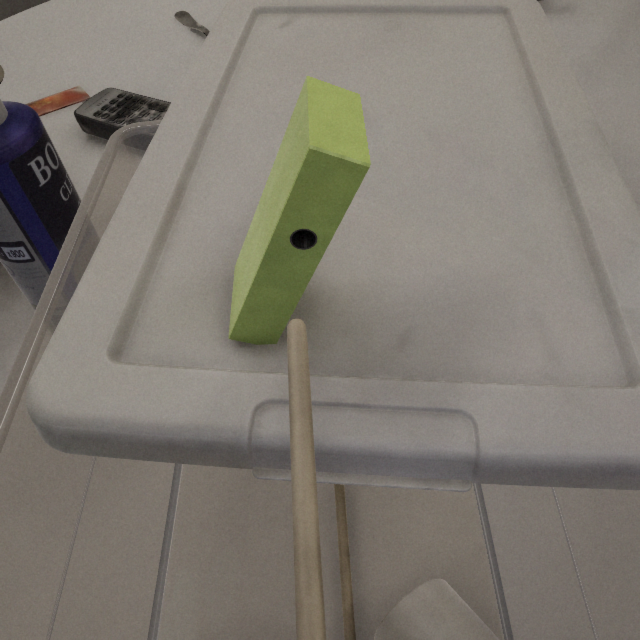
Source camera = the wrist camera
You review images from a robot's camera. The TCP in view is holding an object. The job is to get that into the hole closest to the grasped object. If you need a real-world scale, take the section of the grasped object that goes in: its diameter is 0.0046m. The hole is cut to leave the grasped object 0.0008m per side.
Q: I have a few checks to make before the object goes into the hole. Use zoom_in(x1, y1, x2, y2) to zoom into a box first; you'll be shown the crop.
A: zoom_in(220, 220, 440, 440)
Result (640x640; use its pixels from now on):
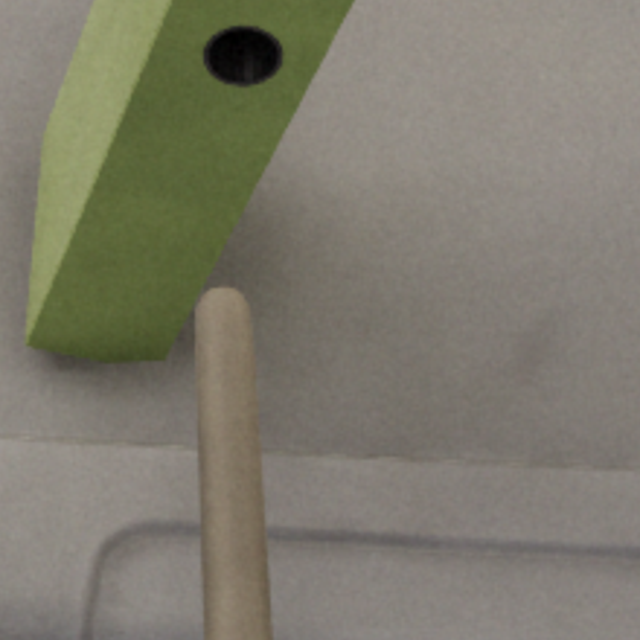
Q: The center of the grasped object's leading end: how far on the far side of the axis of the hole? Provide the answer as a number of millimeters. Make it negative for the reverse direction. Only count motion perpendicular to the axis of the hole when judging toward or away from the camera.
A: 0
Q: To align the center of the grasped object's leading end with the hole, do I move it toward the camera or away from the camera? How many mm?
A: 0 mm
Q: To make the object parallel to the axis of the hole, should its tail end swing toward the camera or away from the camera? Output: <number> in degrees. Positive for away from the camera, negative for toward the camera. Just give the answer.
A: -3.2
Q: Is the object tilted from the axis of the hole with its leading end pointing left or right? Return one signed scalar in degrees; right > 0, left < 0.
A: -1.7
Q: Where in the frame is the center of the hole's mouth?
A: (243,56)
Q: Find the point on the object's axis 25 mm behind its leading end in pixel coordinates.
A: (235,590)
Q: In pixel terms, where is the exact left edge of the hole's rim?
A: (207,56)
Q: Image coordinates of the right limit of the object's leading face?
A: (249,298)
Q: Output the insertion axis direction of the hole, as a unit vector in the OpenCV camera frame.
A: [-0.03, -0.76, 0.65]
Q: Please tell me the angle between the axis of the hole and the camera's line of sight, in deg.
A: 41.7°
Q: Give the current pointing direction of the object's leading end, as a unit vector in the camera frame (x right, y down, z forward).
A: [-0.06, -0.80, 0.60]
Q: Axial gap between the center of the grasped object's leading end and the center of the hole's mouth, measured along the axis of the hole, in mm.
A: 28 mm
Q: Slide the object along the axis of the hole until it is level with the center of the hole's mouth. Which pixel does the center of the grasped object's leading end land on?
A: (220,56)
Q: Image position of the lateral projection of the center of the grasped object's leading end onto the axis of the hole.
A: (248,299)
